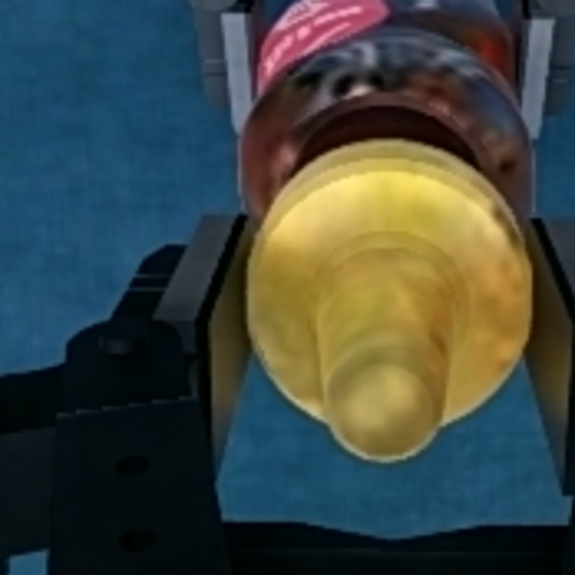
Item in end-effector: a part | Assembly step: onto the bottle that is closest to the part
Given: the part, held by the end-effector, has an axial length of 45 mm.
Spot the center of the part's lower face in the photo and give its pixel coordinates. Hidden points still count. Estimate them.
(389, 270)
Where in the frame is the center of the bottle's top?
(385, 221)
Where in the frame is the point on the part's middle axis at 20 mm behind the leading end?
(388, 316)
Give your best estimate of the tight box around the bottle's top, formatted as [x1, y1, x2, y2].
[281, 120, 491, 316]
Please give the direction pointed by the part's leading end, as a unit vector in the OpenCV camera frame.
[0.01, -0.13, 0.99]
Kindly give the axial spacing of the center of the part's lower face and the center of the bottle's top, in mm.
19.2
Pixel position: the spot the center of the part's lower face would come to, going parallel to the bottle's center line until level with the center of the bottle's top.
(389, 221)
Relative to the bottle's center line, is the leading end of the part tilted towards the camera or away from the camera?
Away
